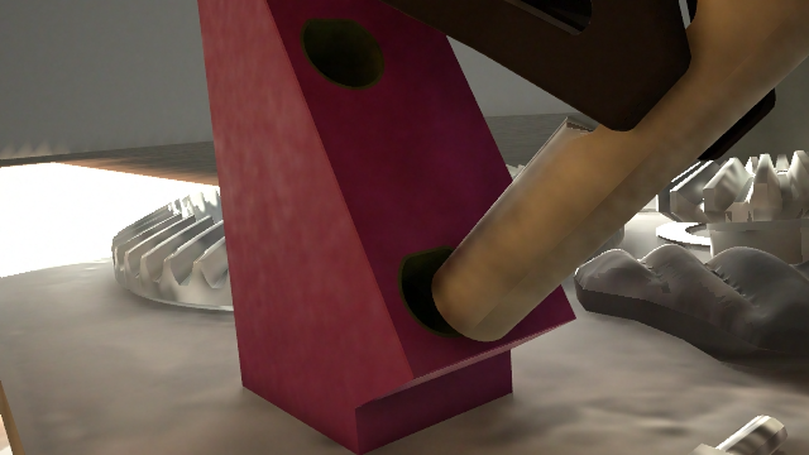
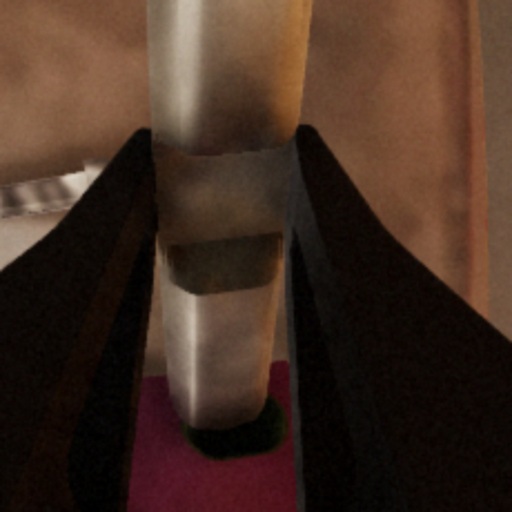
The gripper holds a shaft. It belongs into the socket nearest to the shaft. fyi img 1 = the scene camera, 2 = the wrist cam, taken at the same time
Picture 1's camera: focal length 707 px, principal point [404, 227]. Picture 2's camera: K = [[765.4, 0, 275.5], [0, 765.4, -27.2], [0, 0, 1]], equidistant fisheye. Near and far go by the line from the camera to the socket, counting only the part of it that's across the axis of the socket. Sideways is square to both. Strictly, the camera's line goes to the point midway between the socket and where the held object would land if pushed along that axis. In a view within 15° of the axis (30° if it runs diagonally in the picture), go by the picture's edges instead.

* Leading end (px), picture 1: [469, 303]
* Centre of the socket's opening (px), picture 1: [442, 288]
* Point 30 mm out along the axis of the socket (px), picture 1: [526, 233]
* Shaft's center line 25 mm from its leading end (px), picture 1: [533, 236]
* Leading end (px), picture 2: [217, 394]
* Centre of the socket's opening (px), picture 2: [234, 422]
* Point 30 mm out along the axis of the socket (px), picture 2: [239, 324]
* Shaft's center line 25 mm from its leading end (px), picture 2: [218, 332]
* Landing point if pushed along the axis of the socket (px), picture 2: [217, 404]
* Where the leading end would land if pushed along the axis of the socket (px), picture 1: [460, 308]
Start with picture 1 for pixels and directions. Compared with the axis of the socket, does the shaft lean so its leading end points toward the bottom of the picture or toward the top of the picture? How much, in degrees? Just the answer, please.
10.9 deg down
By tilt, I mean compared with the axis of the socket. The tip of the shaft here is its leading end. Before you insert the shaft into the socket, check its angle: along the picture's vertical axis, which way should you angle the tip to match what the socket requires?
Up
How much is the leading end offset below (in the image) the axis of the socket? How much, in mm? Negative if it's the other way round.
+5.9
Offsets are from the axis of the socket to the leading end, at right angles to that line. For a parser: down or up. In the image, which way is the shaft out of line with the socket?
down
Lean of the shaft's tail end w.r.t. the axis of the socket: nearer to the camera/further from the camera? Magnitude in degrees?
5.0 deg further
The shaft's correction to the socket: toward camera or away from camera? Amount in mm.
Toward camera, 1.3 mm.
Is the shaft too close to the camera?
No.
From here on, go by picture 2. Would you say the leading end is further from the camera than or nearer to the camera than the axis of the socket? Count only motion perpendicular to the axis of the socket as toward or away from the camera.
Further
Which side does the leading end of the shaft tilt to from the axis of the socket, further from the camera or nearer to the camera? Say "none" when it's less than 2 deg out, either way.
Further
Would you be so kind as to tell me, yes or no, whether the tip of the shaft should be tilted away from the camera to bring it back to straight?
No
